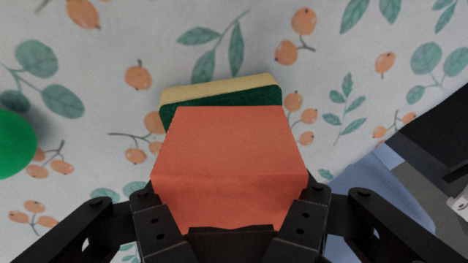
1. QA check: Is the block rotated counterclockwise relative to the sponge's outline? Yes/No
No

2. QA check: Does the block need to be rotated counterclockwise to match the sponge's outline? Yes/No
Yes

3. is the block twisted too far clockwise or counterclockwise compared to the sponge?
clockwise

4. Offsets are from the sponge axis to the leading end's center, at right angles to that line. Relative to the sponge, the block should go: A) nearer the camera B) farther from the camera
B

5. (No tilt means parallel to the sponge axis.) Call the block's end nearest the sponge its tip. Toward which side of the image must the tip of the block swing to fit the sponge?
Left
